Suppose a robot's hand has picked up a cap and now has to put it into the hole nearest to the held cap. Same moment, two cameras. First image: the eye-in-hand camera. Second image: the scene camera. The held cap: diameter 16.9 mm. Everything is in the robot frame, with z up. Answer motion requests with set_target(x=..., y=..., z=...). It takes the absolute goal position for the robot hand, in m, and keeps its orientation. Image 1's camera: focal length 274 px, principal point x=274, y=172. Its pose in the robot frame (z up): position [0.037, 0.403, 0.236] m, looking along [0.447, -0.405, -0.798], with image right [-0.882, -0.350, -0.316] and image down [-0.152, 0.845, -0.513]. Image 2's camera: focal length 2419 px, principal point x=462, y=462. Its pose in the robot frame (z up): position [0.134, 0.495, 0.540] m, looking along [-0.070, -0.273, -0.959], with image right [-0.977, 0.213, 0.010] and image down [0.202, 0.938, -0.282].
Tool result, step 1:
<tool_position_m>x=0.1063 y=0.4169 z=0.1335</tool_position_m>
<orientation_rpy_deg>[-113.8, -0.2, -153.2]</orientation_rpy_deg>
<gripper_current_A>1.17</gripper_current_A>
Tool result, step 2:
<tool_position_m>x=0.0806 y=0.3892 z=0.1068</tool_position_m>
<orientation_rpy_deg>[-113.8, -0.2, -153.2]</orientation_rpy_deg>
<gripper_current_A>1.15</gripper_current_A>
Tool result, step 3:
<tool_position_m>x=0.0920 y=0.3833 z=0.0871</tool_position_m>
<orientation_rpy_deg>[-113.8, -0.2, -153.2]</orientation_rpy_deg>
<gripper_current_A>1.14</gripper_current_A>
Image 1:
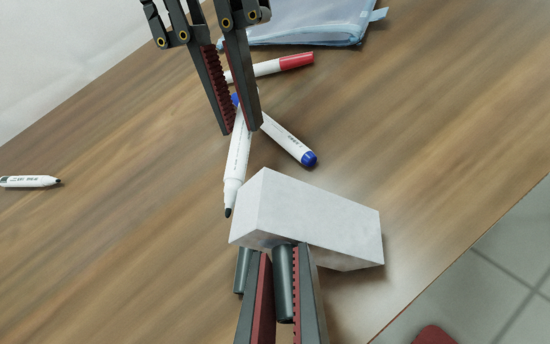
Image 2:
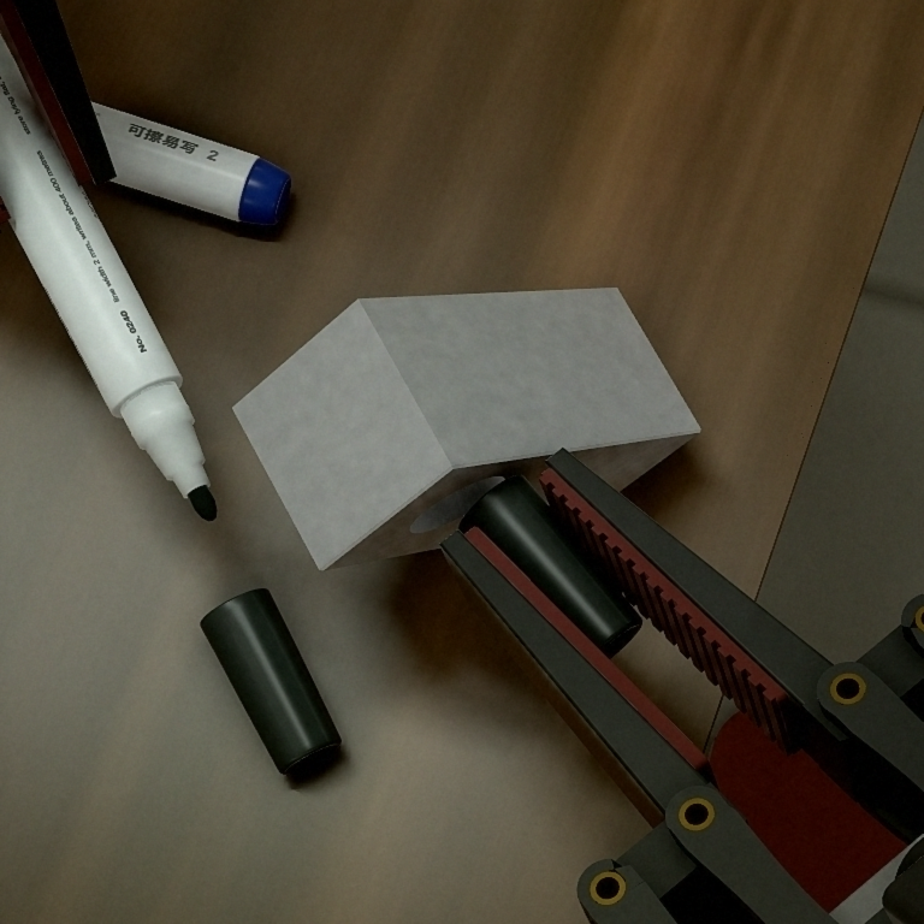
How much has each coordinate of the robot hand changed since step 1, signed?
x=-0.0143 y=-0.0336 z=-0.0464
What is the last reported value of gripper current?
1.14 A
